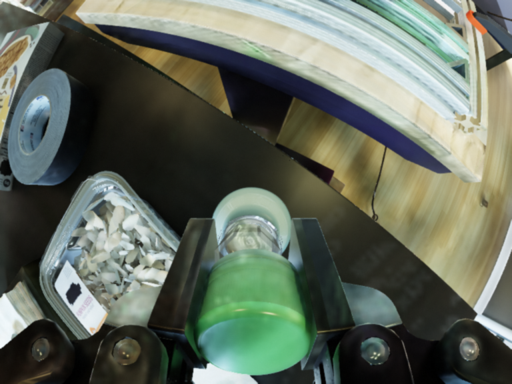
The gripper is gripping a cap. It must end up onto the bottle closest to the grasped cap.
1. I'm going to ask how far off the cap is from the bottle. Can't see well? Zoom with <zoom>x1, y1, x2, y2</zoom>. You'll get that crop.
<zoom>180, 184, 380, 384</zoom>
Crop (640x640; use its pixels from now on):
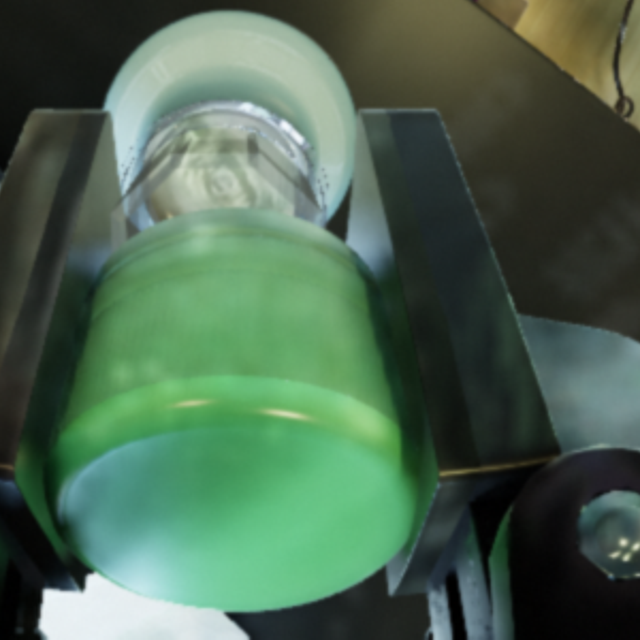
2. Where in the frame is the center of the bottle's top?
(216, 255)
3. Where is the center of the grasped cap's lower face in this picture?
(235, 335)
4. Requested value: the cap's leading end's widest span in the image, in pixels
303 px
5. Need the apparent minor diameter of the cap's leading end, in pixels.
231 px
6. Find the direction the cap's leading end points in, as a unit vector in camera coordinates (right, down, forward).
[0.00, -0.25, 0.97]
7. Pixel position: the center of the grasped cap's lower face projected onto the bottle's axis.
(213, 282)
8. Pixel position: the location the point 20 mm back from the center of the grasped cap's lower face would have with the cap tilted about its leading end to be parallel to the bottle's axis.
(233, 469)
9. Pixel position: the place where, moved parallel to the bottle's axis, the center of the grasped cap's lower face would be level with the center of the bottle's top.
(235, 304)
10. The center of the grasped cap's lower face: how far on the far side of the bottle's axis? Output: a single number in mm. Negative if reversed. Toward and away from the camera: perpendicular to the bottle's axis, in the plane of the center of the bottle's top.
5
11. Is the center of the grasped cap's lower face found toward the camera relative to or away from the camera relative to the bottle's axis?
Away
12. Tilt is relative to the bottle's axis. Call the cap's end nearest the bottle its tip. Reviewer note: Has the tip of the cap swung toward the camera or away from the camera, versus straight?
The tip has swung 15° toward the camera.
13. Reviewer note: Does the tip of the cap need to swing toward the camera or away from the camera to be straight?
The tip needs to swing 15° away from the camera.
